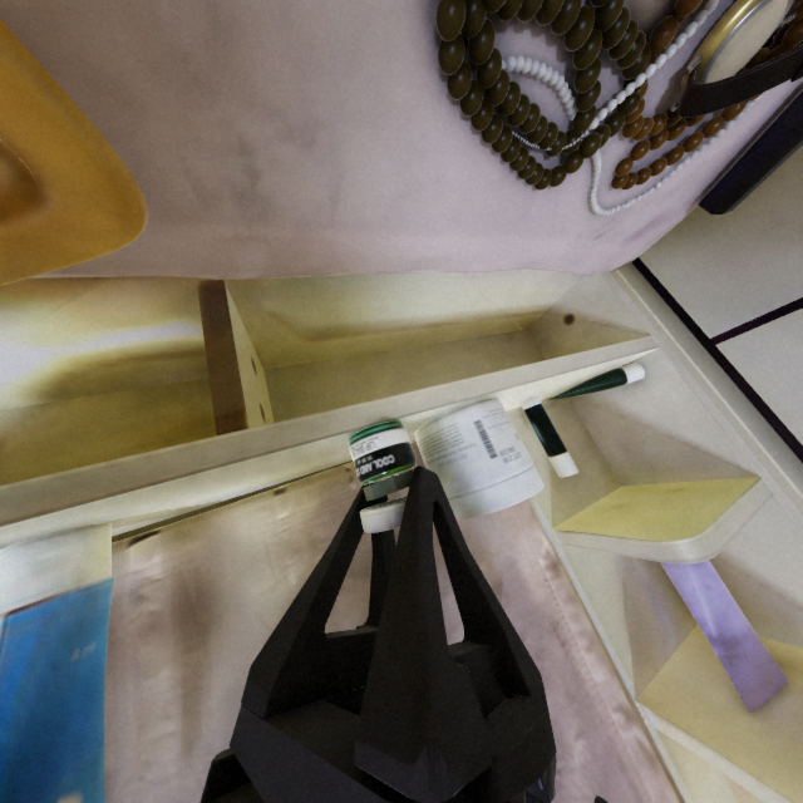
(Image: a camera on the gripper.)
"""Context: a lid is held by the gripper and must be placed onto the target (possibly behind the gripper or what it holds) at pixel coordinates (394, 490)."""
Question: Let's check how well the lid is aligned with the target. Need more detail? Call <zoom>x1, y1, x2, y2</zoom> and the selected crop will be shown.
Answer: <zoom>310, 420, 440, 550</zoom>
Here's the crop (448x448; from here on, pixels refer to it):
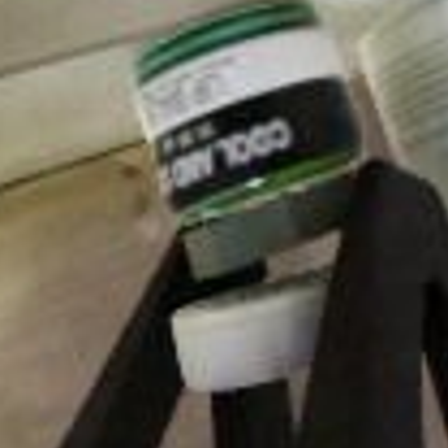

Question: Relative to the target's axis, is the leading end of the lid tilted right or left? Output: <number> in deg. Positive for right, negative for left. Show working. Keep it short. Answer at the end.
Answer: Leading end at x=289, y=280
10 mm back along its center line: x=306, y=359
If it were straight, that would be at x=313, y=357
The difference has a component of 7.1 px left
At about 7.64 px/mm, that's 7.1 / 7.64 = 0.9 mm
Its tail end leans asin(0.9 / 10) = 5° that way, so its leading end points right
=> 5

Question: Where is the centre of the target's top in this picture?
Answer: x=291, y=244

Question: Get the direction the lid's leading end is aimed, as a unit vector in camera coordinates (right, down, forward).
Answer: [-0.25, -0.92, 0.31]

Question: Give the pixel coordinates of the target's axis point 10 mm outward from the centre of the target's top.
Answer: x=315, y=319

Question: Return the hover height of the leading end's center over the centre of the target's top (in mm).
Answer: 4.3 mm

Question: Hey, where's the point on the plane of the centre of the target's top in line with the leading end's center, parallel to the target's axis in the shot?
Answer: x=279, y=249
